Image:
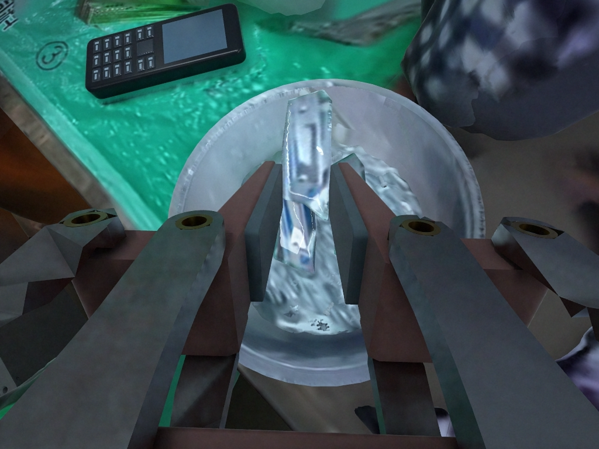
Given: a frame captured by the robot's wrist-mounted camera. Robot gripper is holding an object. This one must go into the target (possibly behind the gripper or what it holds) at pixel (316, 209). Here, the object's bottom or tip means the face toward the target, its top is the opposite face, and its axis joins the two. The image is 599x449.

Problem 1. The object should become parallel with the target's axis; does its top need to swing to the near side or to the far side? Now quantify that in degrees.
far side, 3 deg
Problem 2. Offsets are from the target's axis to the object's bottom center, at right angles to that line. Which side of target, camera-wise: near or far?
Far.
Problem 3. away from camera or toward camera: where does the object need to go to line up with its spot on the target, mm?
toward camera, 25 mm
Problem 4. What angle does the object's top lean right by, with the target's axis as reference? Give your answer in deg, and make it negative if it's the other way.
6
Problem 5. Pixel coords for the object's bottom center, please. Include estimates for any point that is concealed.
(307, 150)
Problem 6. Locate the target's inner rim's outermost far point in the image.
(297, 88)
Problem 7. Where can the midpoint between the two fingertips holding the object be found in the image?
(305, 188)
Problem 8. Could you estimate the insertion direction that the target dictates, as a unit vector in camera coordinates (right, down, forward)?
[0.11, 0.26, 0.96]
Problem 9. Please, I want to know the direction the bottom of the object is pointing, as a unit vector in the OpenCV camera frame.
[-0.01, 0.22, 0.98]
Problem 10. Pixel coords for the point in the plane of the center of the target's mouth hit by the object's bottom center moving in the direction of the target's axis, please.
(308, 161)
